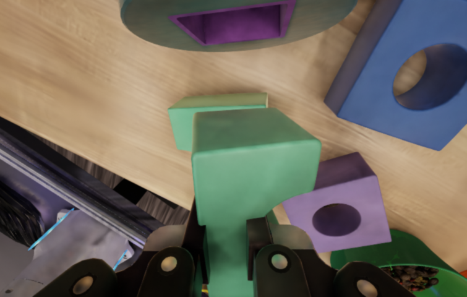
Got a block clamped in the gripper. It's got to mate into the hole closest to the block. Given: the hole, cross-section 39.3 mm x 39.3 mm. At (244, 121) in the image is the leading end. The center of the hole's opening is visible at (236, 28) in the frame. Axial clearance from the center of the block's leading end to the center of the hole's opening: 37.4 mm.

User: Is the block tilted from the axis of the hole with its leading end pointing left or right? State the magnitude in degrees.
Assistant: 2° right
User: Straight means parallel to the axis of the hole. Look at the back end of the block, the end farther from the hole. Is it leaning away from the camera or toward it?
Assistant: Away
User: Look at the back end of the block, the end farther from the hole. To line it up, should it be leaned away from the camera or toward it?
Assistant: Toward it
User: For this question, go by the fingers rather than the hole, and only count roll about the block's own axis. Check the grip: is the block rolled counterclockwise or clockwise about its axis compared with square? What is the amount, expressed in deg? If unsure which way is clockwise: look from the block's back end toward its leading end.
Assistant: 9° clockwise
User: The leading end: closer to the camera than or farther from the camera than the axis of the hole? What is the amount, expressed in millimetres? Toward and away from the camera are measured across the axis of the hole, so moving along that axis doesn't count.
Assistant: 25.7 mm closer
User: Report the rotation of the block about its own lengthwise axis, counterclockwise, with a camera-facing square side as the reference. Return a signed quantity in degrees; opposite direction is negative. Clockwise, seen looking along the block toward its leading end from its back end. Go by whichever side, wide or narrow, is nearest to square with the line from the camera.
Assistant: -11
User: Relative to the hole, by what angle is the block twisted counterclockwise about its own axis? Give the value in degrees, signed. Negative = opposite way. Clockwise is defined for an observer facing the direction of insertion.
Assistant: -17
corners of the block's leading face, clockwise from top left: (192, 111), (277, 105), (323, 137), (189, 149)
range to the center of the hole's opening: 10.4 cm
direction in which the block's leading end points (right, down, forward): [-0.04, -0.90, -0.43]
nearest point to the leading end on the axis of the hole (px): (240, 115)
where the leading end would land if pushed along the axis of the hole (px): (239, 1)
